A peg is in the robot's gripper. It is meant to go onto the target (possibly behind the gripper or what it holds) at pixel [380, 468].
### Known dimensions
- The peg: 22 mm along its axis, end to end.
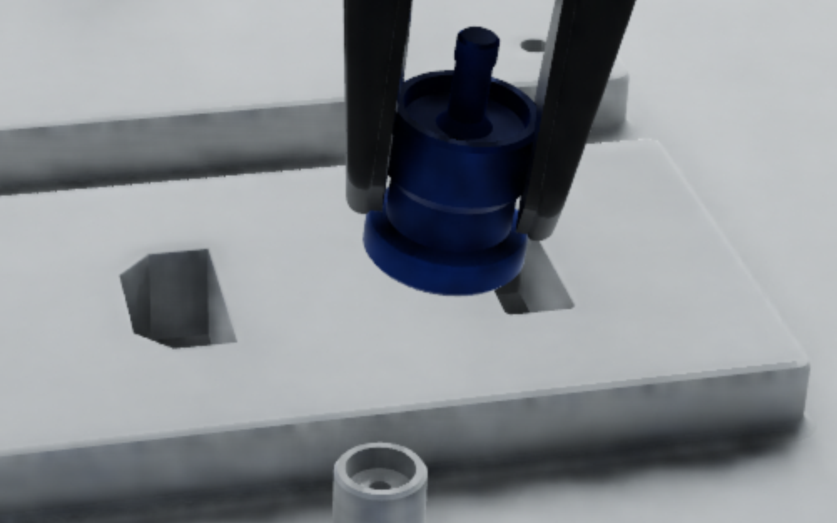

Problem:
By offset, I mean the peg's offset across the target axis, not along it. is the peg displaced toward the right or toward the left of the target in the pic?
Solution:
toward the right
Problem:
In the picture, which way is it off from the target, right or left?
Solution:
right
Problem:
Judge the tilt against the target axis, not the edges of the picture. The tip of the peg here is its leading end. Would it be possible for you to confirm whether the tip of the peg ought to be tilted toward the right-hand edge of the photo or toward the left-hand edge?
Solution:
It ought to be tilted toward the right-hand edge.
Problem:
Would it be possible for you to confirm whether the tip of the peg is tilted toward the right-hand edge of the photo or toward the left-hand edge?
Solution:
It is tilted toward the left-hand edge.
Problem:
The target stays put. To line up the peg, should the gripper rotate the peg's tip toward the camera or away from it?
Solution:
Rotate the tip 3° toward the camera.
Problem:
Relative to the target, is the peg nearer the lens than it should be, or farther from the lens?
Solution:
Farther
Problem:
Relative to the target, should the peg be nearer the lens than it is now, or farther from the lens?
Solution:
Nearer
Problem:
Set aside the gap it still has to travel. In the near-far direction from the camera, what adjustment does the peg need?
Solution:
Move it nearer the camera.
